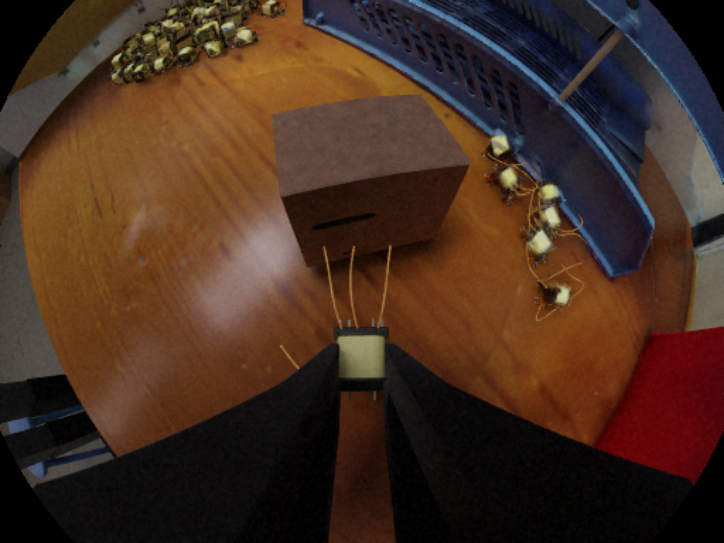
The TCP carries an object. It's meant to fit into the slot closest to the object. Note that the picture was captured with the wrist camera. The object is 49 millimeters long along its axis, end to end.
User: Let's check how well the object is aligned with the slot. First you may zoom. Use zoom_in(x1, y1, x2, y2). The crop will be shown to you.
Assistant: zoom_in(220, 180, 530, 490)
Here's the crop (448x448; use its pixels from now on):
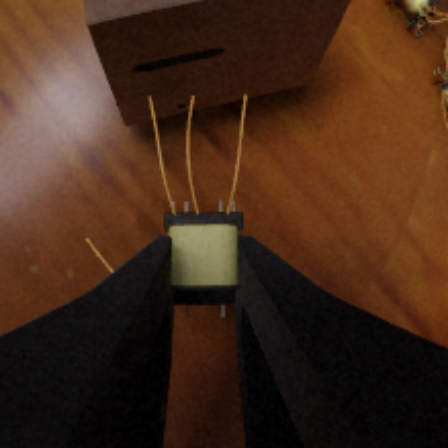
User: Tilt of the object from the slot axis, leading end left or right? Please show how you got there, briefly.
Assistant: Leading end at (197, 95)
30 mm back along its center line: (198, 227)
If it were straight, that would be at (235, 221)
The difference has a component of 37.3 px left
At about 4.93 px/mm, that's 37.3 / 4.93 = 7.6 mm
Its back end leans asin(7.6 / 30) = 15° that way, so its leading end points right
Final answer: right
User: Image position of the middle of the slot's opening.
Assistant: (178, 60)
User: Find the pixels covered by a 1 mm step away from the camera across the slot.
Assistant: 2.3
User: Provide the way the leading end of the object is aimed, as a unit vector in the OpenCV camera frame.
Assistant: [-0.01, -0.93, 0.37]
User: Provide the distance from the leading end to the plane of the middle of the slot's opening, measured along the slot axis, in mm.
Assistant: 10.7 mm
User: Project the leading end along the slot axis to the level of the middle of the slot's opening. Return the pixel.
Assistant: (186, 58)
